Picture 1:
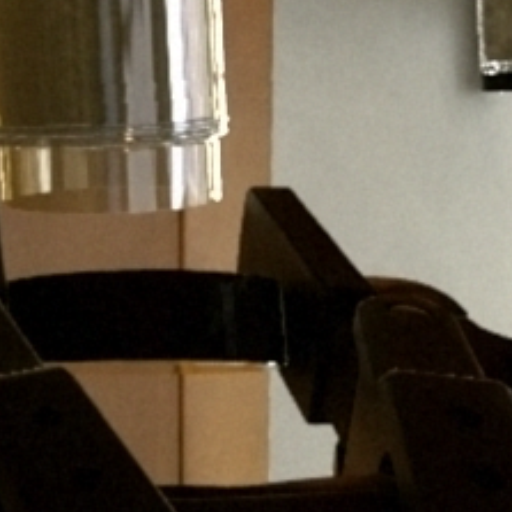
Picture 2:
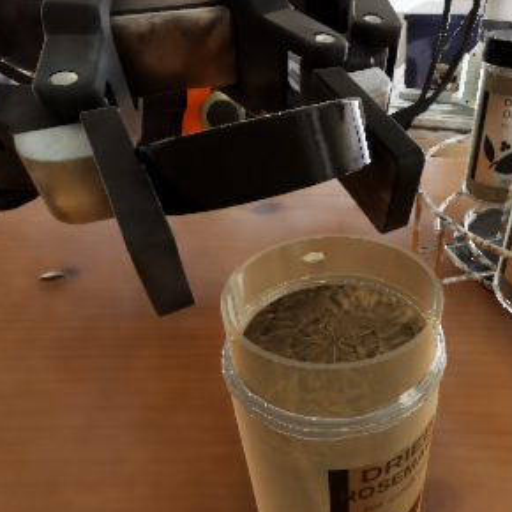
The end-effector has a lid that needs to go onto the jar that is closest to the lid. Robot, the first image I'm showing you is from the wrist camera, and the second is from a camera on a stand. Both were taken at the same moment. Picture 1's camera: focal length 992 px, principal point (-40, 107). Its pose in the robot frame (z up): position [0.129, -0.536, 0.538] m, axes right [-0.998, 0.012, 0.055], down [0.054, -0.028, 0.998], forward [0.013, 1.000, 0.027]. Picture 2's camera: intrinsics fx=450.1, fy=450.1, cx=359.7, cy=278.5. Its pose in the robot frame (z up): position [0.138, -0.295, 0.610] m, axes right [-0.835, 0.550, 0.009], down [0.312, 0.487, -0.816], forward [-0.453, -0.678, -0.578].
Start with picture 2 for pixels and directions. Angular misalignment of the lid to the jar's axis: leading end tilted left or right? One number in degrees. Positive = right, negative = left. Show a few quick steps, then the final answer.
Leading end at (267, 183)
10 mm back along its center line: (253, 134)
If it were straight, that would be at (262, 135)
The difference has a component of 9.4 px left
At about 5.14 px/mm, that's 9.4 / 5.14 = 1.8 mm
Its back end leans asin(1.8 / 10) = 10° that way, so its leading end points right
Final answer: 10
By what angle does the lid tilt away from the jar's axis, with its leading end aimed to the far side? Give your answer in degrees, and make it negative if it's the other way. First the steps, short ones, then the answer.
If it were straight, the lid would be seen about 67° from end-on
It's seen about 84° from end-on
Its back end leans 84 - 67 = 17° to the far side, so its leading end points to the near side
Final answer: -17
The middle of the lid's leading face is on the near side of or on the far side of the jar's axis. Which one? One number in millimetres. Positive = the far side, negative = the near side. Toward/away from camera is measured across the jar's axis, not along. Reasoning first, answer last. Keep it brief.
Picture 2: leading end at (267, 183), jar at (333, 288)
Picture 1: leading end at (132, 288), jar at (107, 198)
Let g be the gap along the axis, d the offset away from picture 2's camera, and s the offset to the right in picture 2
s ≈ -11.0 mm
In picture 2 it looks 22.4 mm out along the axis: 0.8 g + 0.59 d + 0.05 s = 22.4
In picture 1 it looks 14.3 mm out along the axis: 0.99 g + 0.11 d - 0.07 s = 14.3
Solving: g = 11.0 mm, d = 24.0 mm
Final answer: 24.0
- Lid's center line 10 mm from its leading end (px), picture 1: (135, 353)
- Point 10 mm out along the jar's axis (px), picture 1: (110, 252)
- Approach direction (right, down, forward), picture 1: [-0.05, -1.00, -0.03]
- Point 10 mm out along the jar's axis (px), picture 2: (331, 241)
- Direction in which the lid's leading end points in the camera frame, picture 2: [0.21, 0.91, 0.35]
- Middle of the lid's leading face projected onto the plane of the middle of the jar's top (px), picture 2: (273, 230)
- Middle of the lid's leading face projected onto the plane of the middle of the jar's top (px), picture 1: (129, 218)
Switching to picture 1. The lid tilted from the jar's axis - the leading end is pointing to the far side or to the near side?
Far side
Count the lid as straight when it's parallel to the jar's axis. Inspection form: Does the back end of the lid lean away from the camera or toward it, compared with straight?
The back end leans 19° toward the camera.
